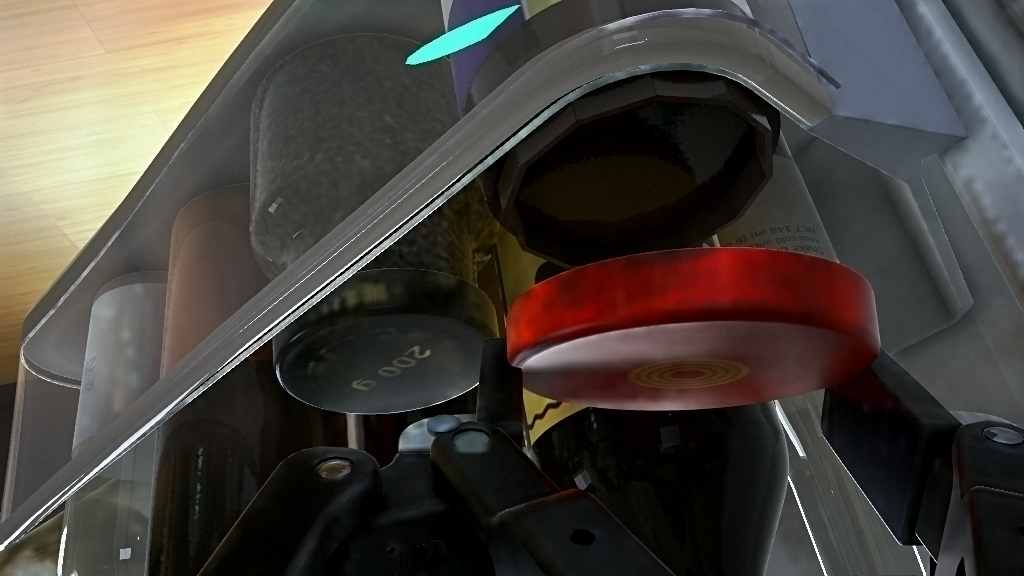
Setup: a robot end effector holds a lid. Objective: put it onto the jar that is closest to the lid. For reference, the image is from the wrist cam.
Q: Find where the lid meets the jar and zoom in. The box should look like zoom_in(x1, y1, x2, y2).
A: zoom_in(430, 0, 1000, 570)
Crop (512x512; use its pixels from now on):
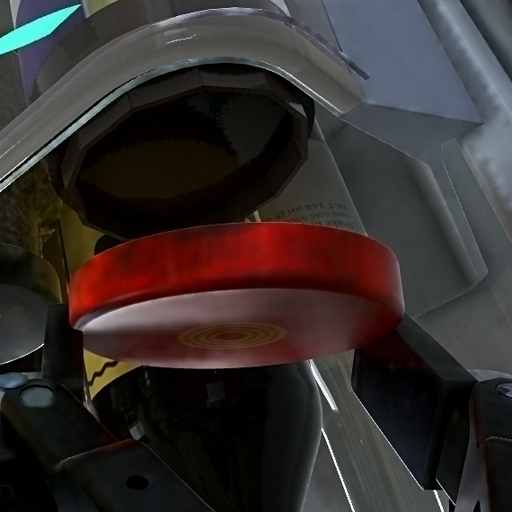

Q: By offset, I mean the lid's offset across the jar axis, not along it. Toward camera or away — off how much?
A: 7.3 mm toward the camera.

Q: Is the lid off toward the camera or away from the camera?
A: toward the camera

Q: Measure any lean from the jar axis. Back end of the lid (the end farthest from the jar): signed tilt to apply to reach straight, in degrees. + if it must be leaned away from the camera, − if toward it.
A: -8°

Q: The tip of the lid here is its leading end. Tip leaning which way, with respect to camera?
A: Toward the camera.

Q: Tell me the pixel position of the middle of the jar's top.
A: x=188, y=175

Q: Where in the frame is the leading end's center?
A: x=227, y=283

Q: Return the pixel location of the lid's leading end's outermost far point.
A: x=242, y=323

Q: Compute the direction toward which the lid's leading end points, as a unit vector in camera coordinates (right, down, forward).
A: [0.00, -0.94, 0.35]

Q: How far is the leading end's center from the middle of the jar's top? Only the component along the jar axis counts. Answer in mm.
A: 33.0 mm

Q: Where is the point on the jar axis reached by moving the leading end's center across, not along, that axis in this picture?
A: x=226, y=299

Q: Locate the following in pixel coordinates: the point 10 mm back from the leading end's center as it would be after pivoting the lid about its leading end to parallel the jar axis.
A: x=240, y=327

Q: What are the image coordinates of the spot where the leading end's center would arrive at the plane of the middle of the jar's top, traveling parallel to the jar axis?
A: x=187, y=156
